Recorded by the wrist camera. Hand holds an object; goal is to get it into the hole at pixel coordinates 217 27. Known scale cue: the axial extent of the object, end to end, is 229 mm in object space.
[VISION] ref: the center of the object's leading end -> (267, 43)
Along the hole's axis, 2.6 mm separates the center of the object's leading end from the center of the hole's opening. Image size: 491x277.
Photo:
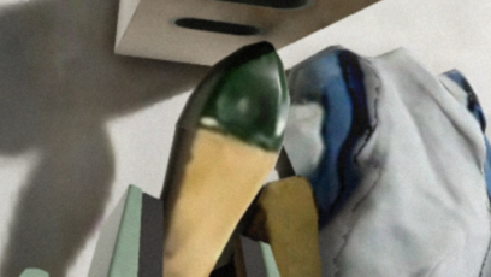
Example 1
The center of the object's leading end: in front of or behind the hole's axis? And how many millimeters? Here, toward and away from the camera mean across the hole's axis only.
behind, 9 mm

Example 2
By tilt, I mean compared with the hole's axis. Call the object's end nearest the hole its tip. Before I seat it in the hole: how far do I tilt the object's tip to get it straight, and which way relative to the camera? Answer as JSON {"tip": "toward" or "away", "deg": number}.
{"tip": "toward", "deg": 5}

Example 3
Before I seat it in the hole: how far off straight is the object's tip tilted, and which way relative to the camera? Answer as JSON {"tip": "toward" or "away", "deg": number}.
{"tip": "away", "deg": 5}

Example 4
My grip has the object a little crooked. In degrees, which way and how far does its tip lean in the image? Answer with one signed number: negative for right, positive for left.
-19°

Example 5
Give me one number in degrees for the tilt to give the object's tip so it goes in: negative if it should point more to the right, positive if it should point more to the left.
+19°
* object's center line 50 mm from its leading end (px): (213, 172)
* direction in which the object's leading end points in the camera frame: [0.41, -0.89, 0.22]
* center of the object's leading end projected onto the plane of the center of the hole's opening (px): (268, 36)
